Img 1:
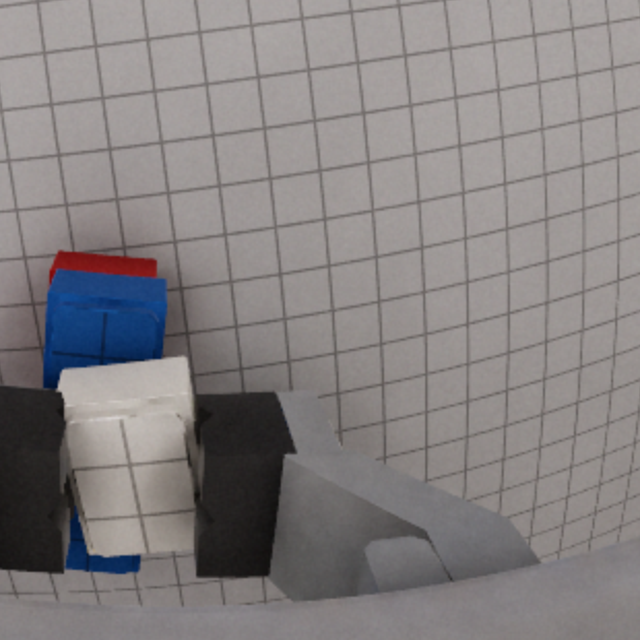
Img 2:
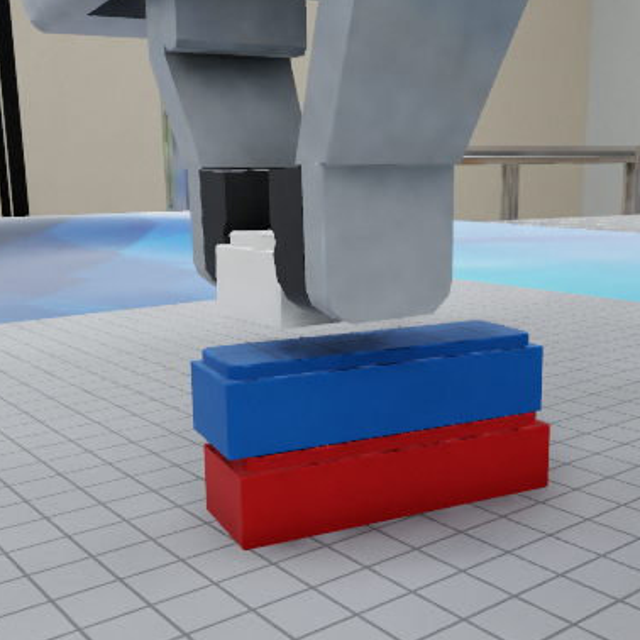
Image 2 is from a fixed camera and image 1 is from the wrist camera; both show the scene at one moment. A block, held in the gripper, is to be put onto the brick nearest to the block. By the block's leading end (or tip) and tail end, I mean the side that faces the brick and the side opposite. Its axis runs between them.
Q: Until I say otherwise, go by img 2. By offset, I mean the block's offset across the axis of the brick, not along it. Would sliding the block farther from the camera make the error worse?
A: Yes

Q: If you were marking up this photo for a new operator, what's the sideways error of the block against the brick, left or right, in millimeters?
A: Left, 7.4 mm

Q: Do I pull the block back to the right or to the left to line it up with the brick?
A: right

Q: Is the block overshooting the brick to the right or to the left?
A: left
